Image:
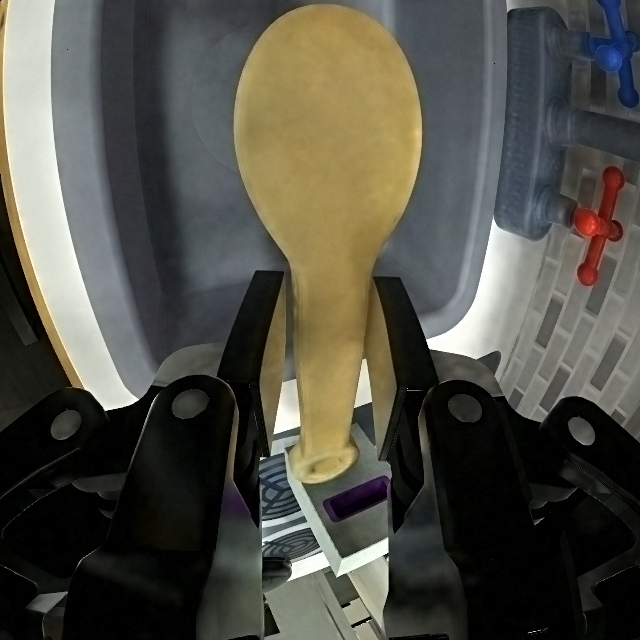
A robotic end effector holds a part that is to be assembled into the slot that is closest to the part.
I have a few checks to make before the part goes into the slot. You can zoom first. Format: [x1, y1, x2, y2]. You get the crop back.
[70, 240, 450, 620]
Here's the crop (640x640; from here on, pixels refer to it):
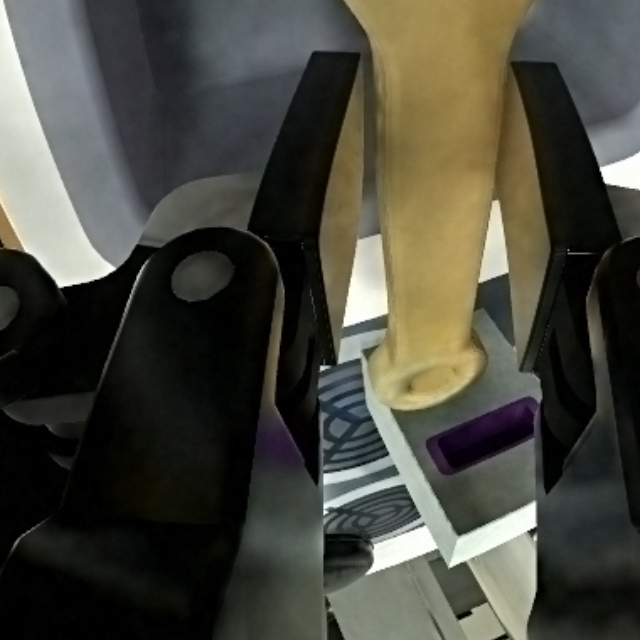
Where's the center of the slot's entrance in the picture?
[490, 434]
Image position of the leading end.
[426, 394]
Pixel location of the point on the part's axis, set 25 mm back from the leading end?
[428, 344]
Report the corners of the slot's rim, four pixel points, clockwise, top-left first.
[434, 438], [524, 400], [543, 428], [452, 470]
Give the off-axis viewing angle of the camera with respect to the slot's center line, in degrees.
27
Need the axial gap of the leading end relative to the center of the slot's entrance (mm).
22
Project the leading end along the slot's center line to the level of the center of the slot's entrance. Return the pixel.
[424, 430]
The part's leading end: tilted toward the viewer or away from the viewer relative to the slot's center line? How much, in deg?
2° away
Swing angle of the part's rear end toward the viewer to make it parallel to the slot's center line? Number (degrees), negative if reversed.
-2
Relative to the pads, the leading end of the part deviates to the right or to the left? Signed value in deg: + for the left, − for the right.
-1
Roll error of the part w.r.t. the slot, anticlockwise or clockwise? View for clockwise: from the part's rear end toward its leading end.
Clockwise
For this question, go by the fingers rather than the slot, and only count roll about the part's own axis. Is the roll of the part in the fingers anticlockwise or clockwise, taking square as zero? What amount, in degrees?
18° anticlockwise
